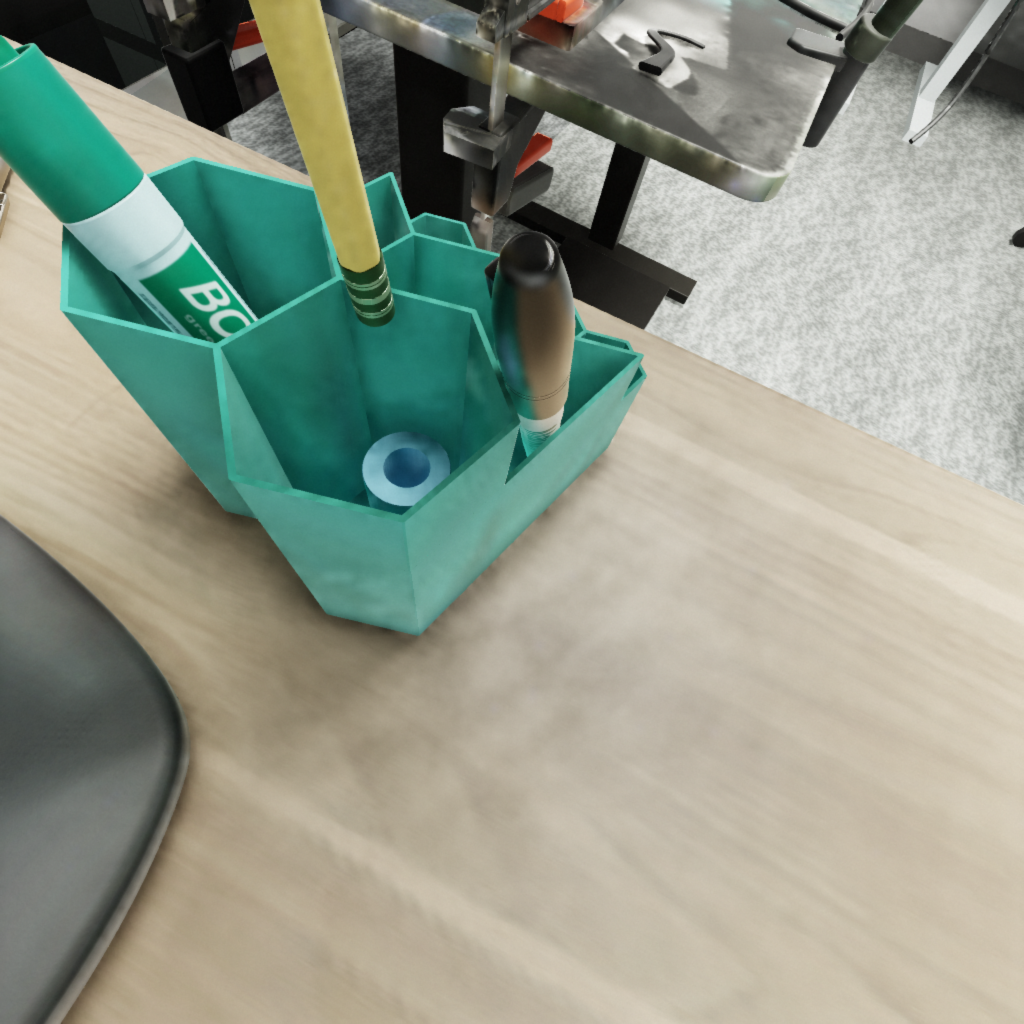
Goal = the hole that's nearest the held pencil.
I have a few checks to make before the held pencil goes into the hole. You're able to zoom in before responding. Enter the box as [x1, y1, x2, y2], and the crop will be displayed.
[90, 0, 600, 510]
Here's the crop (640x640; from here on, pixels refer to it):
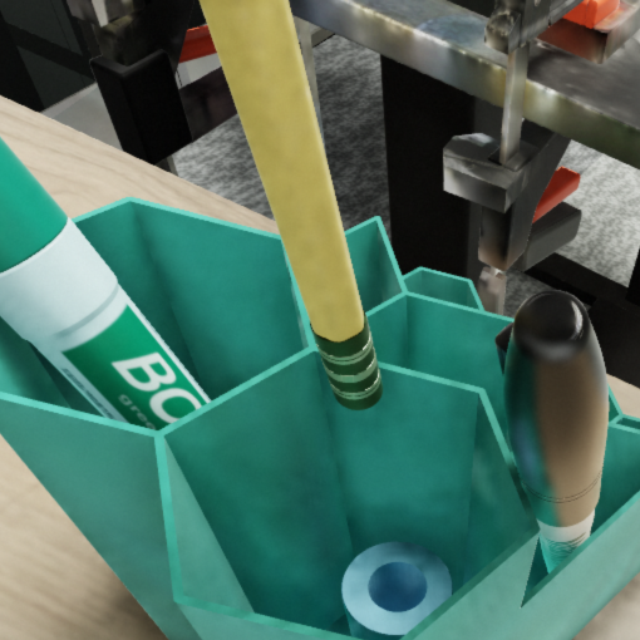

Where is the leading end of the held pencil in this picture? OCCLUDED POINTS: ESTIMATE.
(358, 391)

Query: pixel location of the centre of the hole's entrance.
(397, 586)

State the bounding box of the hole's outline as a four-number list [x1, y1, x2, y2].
[368, 561, 427, 612]

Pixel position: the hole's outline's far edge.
(394, 561)

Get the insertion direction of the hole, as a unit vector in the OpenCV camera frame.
[-0.13, 0.43, 0.89]

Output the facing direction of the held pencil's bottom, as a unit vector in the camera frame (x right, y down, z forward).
[-0.06, 0.29, 0.95]

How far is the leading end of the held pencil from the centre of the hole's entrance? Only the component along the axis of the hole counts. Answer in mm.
49 mm

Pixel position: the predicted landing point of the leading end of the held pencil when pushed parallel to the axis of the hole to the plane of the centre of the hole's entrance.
(381, 559)

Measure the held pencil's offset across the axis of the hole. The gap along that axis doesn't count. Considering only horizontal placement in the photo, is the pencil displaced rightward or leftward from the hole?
It's displaced leftward.

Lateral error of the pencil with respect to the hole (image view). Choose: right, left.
Left

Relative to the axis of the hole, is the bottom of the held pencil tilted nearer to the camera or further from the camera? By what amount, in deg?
Further, 8 degrees

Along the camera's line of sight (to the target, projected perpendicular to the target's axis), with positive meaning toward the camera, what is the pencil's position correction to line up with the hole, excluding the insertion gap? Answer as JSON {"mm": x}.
{"mm": 7}

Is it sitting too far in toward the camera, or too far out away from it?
Too far out away from it

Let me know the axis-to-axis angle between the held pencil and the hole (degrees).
10 degrees
